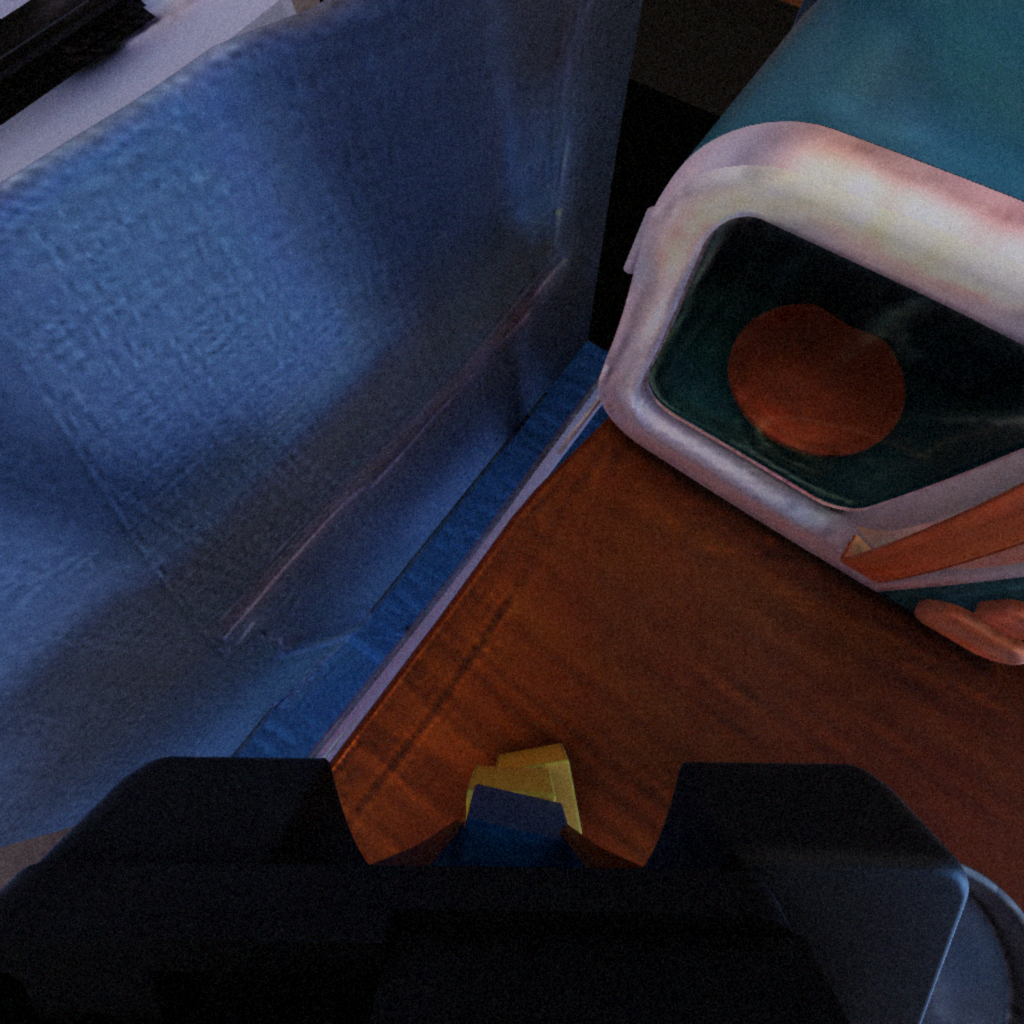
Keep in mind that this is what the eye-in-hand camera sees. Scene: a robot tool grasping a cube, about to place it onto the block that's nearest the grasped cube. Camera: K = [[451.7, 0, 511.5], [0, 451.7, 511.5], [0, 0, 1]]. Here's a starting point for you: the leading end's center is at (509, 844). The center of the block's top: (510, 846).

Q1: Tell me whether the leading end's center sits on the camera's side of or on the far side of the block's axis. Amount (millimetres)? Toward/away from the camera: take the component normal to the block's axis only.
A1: camera's side, 0.6 mm
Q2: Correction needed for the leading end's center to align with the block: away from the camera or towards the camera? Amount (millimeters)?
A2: away, 0.6 mm
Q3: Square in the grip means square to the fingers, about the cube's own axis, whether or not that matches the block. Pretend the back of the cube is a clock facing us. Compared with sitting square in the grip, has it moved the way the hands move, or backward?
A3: It has moved the way the hands move, 11°.
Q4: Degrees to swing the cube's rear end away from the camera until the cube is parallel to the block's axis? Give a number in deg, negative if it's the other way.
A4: -1
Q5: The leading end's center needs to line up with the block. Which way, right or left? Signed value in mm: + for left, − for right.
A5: -0.4
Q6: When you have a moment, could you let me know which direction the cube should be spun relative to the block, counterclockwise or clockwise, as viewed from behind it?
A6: Counterclockwise
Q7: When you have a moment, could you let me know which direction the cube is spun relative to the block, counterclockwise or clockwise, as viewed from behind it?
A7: Clockwise
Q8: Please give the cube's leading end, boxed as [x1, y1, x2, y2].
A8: [454, 782, 563, 910]
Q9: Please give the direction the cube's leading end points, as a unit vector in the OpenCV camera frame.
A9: [0.00, 0.25, 0.97]
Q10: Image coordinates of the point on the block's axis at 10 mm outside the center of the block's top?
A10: (510, 861)
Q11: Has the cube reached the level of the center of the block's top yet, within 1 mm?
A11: yes
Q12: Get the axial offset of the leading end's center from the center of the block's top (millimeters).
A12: 0.6 mm
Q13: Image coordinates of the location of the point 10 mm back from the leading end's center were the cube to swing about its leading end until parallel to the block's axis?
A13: (508, 859)
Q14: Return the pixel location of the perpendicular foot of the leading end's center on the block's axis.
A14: (510, 847)
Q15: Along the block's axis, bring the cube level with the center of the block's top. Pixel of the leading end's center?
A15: (509, 843)
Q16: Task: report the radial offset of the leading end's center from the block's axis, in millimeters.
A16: 0.7 mm
